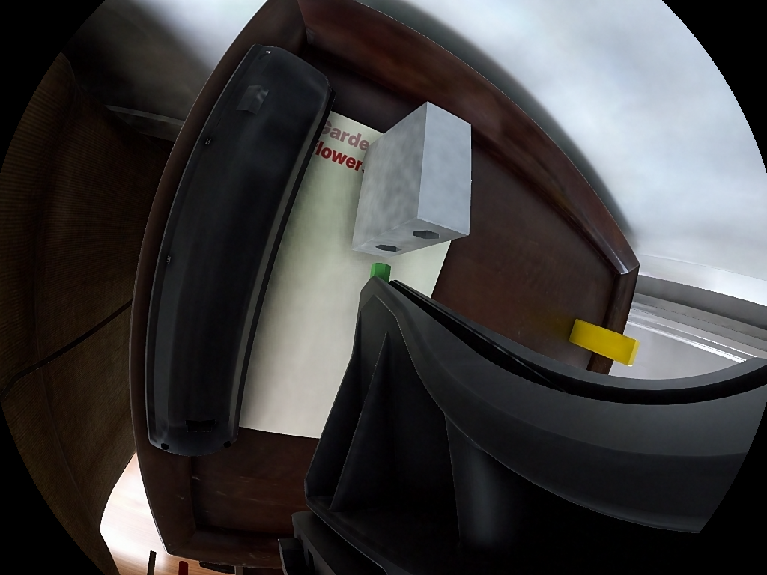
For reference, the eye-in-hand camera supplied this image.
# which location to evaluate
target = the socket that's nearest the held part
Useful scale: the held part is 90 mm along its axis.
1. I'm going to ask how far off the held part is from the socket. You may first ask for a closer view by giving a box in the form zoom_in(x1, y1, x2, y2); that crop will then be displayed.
zoom_in(340, 200, 440, 300)
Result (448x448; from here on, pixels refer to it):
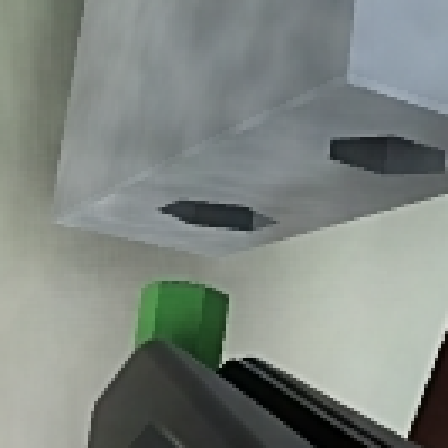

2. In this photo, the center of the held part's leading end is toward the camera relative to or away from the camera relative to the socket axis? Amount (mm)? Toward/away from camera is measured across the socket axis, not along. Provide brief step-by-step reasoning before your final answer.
Leading end at (186, 288), socket at (217, 216)
Gap along the axis ≈ 7.9 mm
Pushed straight in, it lands at (197, 204)
Its miss has a component of 9.3 px toward the camera
Scale that way ≈ 2.59 px/mm
Offset = 9.3 / 2.59 = 3.6 mm
=> Toward, 3.6 mm

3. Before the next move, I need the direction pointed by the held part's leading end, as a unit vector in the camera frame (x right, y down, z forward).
[0.13, -0.98, 0.12]
